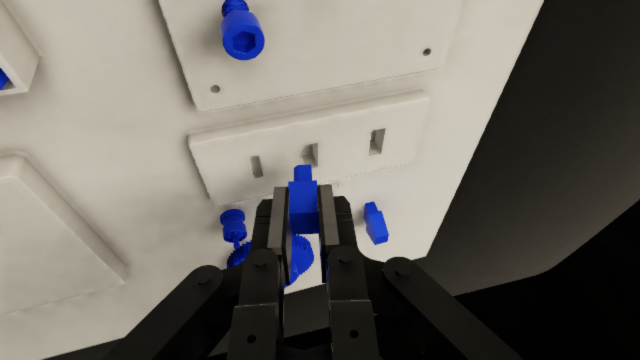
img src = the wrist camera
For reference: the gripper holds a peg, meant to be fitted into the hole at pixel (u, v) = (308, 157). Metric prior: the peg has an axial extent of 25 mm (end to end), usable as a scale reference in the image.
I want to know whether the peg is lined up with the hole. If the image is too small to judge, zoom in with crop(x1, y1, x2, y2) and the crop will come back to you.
crop(210, 90, 370, 250)
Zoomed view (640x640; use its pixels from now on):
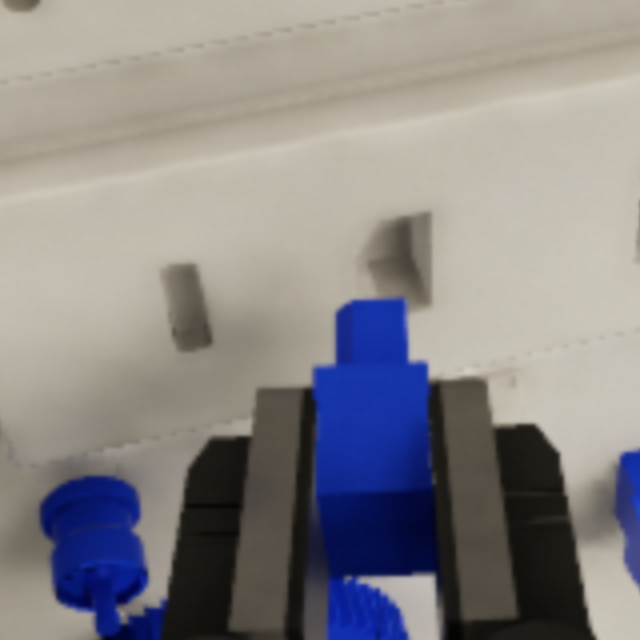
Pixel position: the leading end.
(373, 339)
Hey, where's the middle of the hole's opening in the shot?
(393, 270)
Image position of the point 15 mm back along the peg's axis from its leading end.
(376, 451)
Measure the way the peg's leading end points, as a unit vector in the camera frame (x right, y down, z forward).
[-0.04, -0.84, 0.54]
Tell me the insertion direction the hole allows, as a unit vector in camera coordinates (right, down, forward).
[-0.27, -0.75, 0.60]
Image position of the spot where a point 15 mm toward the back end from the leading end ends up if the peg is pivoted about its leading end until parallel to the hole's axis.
(405, 440)
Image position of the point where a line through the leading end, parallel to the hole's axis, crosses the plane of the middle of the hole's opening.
(340, 237)
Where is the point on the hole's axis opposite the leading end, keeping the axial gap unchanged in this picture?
(428, 370)
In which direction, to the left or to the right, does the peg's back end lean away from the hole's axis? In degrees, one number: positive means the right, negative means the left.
-14
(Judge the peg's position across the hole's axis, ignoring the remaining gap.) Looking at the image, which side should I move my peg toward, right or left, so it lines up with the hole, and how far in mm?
Right, 5.0 mm
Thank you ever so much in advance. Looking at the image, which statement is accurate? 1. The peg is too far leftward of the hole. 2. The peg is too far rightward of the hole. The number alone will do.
1
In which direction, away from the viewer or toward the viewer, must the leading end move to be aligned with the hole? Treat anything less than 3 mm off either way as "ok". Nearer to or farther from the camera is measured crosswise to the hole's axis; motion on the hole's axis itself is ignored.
away
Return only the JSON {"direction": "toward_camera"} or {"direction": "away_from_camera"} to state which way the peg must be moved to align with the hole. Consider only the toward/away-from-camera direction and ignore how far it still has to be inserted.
{"direction": "away_from_camera"}
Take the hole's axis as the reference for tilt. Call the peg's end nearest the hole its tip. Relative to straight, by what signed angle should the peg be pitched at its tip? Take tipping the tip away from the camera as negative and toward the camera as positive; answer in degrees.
-4°
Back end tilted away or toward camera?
away
